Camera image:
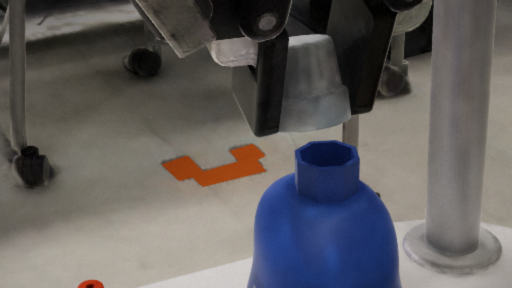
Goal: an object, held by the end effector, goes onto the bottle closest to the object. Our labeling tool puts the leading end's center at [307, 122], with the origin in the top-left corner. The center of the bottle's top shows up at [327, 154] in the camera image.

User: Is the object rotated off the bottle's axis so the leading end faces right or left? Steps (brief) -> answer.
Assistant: Leading end at [307, 122]
20 mm back along its center line: [298, 52]
If it were straight, that would be at [307, 56]
The difference has a component of 9.5 px left
At about 3.65 px/mm, that's 9.5 / 3.65 = 2.6 mm
Its back end leans asin(2.6 / 20) = 7° that way, so its leading end points right
Answer: right
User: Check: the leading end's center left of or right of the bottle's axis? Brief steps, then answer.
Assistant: Leading end at [307, 122], bottle at [327, 154]
Gap along the axis ≈ 13.9 mm
Pushed straight on, it lands at [307, 166]
Its miss has a component of 19.3 px left
Scale that way ≈ 3.44 px/mm
Offset = 19.3 / 3.44 = 5.6 mm
Answer: left
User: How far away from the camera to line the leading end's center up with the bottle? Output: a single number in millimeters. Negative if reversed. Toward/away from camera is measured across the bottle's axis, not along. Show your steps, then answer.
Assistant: Leading end at [307, 122], bottle at [327, 154]
Gap along the axis ≈ 13.9 mm
Pushed straight on, it lands at [307, 166]
Its miss has a component of 12.0 px towards the camera
Scale that way ≈ 1.58 px/mm
Offset = 12.0 / 1.58 = 7.6 mm
Answer: 7.6
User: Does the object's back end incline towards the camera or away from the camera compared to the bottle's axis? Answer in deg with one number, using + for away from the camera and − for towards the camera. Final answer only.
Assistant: 13
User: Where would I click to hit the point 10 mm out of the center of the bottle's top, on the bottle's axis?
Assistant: [327, 123]
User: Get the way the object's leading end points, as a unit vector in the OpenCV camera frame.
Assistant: [0.14, 0.96, 0.23]
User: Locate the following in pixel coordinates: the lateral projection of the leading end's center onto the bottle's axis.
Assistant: [327, 111]
